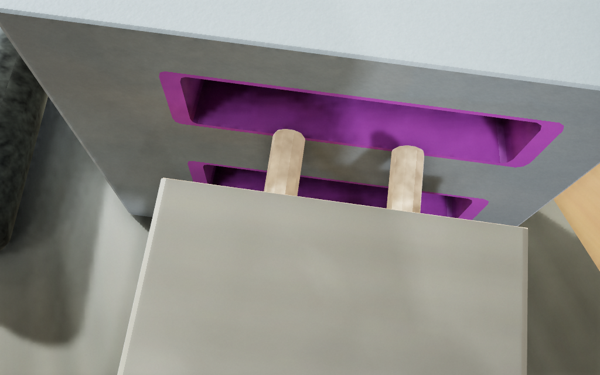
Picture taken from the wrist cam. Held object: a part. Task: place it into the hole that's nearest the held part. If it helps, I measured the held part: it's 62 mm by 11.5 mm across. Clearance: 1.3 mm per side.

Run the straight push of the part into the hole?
Not yet. Swing the part's rear end 2° right and 12° towards the camera, pivoting on its leading end. Move the part 1.0 mm right. Then guide it straight in.
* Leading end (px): (348, 141)
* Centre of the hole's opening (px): (355, 123)
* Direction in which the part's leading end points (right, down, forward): [0.14, -0.96, 0.25]
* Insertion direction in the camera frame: [0.12, -0.88, 0.46]
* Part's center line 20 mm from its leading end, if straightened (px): (340, 243)
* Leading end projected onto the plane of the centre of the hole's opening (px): (350, 122)
